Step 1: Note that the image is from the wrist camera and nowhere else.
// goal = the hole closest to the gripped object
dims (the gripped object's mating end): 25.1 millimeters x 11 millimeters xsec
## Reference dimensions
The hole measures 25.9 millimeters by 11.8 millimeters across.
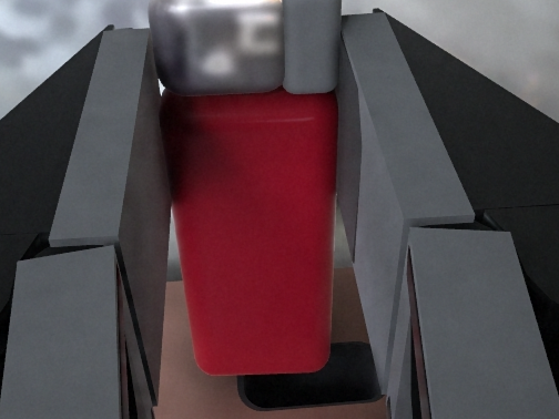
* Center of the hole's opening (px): (311, 374)
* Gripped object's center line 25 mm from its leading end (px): (257, 267)
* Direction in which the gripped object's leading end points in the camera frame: [0.06, 0.82, 0.57]
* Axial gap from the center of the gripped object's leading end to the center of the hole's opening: 3 mm
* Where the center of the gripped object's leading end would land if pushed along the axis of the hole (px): (262, 366)
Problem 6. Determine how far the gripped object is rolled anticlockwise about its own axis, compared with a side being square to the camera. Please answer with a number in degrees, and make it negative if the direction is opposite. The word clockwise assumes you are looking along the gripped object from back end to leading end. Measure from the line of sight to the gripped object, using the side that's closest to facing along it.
0
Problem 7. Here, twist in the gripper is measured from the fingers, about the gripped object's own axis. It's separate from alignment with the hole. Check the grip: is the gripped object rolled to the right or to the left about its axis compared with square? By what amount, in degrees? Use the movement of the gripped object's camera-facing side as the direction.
1 degree left
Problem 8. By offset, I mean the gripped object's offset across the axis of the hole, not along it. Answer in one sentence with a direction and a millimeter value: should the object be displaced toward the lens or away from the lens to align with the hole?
It should be displaced 2 mm toward the lens.
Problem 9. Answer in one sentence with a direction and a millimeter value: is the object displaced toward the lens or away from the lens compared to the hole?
It is displaced 2 mm away from the lens.
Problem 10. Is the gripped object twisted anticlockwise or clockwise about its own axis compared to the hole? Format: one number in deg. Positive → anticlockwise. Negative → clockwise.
-3
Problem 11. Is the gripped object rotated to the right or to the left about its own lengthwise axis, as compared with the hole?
Left
